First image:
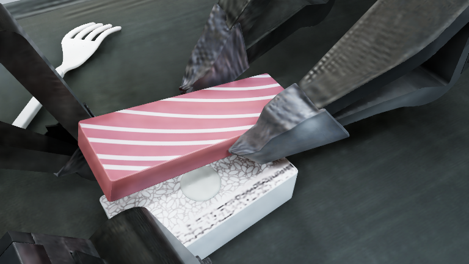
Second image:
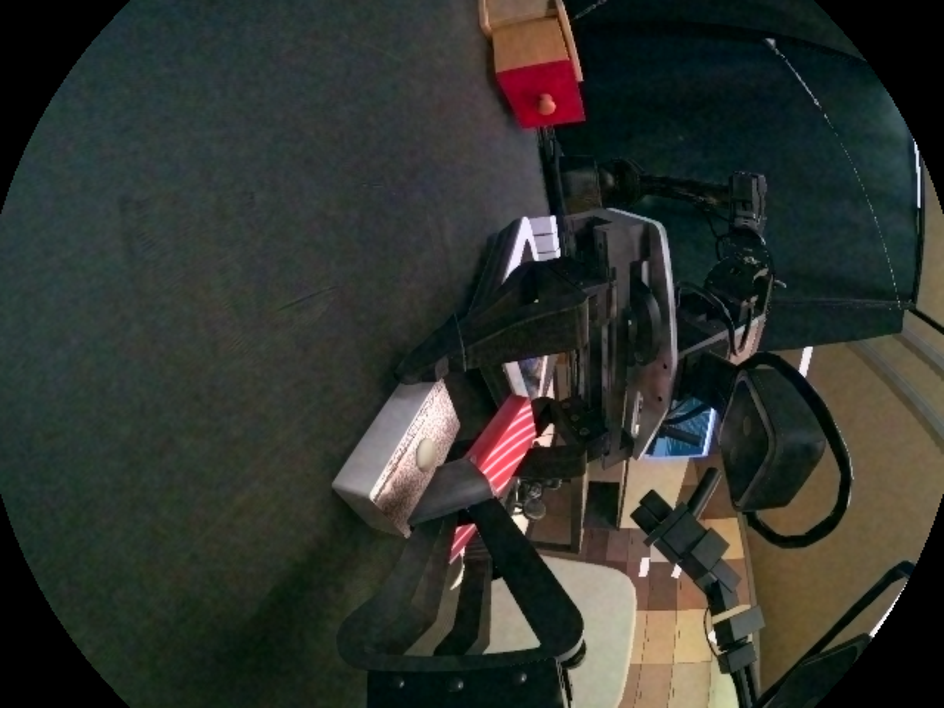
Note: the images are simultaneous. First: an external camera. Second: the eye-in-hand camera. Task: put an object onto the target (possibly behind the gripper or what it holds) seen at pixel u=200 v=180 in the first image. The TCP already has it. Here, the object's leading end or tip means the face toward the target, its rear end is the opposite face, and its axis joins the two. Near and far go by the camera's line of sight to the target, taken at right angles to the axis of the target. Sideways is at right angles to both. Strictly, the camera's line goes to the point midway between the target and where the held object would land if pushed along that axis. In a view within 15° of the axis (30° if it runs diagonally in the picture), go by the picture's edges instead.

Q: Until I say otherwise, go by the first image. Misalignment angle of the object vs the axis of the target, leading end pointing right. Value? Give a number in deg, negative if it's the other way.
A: -13.1

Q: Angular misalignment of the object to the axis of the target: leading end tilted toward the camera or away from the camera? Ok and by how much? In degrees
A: Toward, 5.2°

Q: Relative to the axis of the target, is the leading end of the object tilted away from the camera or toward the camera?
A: Toward

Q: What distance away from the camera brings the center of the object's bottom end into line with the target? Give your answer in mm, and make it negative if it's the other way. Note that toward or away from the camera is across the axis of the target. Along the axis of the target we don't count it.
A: -4.4

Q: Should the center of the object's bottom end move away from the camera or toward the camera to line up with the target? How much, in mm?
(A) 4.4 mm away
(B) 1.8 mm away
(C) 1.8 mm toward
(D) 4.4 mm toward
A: D
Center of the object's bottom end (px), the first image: (198, 136)
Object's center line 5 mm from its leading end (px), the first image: (200, 125)
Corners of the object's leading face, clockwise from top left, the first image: (75, 144), (259, 90), (298, 129), (109, 203)
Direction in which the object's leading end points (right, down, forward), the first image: [-0.22, 0.70, 0.68]
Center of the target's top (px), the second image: (428, 455)
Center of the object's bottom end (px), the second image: (474, 471)
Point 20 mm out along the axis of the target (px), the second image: (470, 460)
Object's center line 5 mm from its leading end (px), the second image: (484, 475)
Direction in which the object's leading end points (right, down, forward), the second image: [-0.81, -0.10, 0.58]
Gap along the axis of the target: 22.0 mm
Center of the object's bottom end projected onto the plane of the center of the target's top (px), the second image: (428, 465)
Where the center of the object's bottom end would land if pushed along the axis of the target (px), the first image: (201, 171)
